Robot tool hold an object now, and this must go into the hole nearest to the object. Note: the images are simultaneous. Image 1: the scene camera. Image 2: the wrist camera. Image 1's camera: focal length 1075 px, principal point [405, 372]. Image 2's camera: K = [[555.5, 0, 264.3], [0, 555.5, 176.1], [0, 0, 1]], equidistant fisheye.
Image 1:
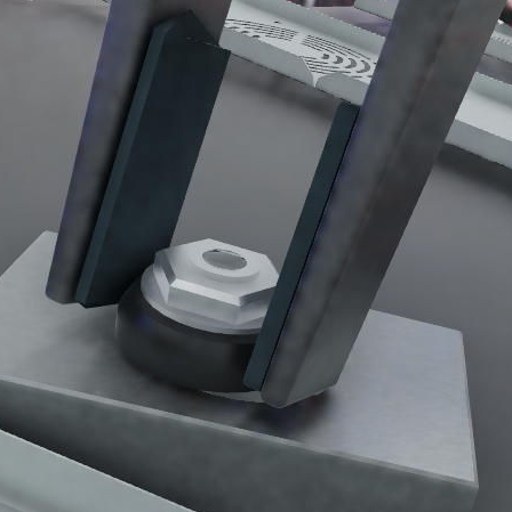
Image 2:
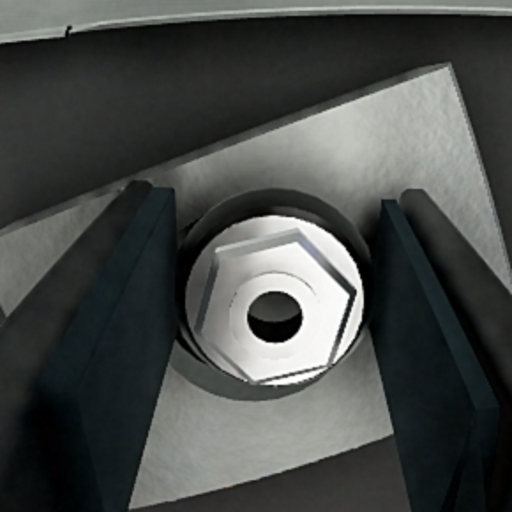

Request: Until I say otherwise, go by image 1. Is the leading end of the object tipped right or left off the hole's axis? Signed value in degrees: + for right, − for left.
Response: 0
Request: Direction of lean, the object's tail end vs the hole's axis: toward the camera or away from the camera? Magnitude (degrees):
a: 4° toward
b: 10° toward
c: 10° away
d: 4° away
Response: a
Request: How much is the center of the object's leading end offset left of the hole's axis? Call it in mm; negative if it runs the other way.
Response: 5
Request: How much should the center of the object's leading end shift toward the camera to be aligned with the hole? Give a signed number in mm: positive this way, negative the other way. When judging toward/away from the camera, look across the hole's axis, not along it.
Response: -3
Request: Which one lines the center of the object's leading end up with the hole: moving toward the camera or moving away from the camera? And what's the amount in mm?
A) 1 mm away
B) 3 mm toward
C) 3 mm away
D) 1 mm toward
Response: C
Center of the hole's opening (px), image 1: [238, 351]
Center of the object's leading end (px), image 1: [209, 341]
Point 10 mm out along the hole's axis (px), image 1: [249, 297]
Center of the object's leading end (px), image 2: [273, 285]
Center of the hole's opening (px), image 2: [252, 310]
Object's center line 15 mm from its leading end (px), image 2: [275, 317]
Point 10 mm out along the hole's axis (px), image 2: [252, 336]
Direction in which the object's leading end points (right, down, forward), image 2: [0.00, -0.07, 1.00]
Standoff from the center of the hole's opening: 2 mm
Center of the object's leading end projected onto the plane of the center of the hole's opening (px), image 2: [273, 281]
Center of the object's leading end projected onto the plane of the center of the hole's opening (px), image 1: [206, 352]
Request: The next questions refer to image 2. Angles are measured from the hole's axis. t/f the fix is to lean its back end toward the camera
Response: false
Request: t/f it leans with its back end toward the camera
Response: true
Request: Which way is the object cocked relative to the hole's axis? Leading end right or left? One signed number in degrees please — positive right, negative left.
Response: 1
